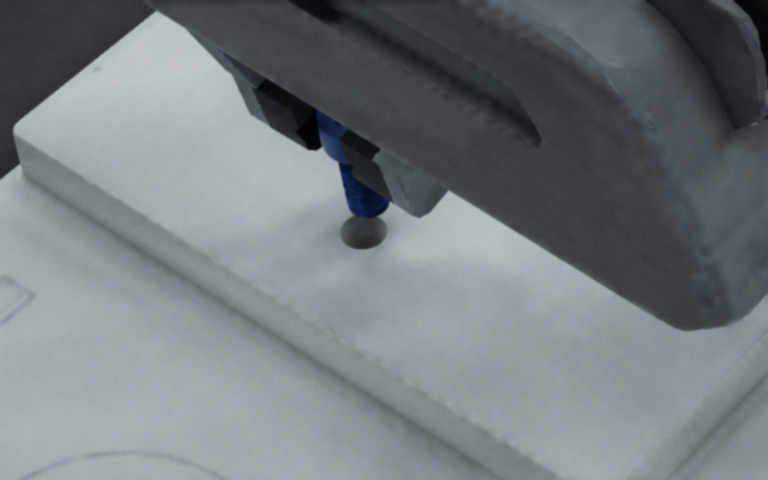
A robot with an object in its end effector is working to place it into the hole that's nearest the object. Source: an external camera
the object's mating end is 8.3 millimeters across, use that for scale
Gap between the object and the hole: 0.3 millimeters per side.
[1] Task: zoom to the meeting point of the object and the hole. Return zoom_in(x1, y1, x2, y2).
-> zoom_in(300, 150, 410, 260)
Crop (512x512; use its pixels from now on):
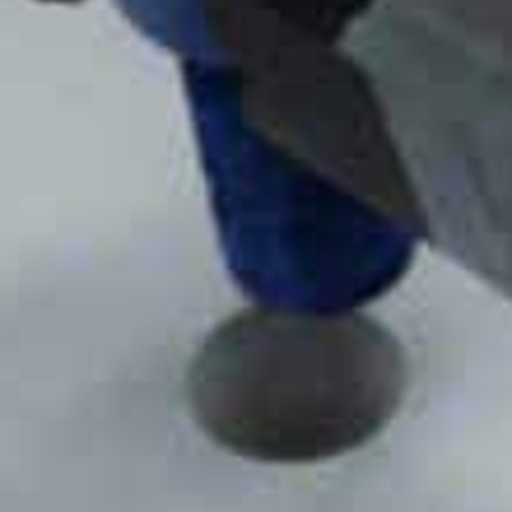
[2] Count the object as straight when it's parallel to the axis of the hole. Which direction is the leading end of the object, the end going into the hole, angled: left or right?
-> right
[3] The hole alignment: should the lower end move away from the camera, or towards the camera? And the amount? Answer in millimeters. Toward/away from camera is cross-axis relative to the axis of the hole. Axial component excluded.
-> 1.4 mm towards
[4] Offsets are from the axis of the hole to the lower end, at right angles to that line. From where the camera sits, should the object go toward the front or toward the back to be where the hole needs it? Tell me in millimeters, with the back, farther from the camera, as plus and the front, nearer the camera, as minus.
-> -1.4 mm
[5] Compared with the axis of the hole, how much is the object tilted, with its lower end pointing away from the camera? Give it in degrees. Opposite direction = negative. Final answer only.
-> 7
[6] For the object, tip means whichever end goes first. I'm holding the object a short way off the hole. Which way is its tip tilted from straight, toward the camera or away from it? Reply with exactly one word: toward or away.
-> away
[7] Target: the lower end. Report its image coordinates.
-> (322, 243)
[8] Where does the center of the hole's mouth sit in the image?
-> (295, 378)
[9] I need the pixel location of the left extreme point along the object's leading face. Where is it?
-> (221, 258)
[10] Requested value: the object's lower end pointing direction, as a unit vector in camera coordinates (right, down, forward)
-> [0.11, 0.56, 0.82]
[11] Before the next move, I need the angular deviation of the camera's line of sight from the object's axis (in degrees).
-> 36
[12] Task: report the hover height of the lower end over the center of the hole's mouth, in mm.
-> 6.4
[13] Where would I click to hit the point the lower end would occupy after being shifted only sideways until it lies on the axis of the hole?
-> (283, 272)
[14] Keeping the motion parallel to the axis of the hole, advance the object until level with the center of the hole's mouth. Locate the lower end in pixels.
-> (333, 349)
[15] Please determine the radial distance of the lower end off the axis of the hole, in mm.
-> 2.2
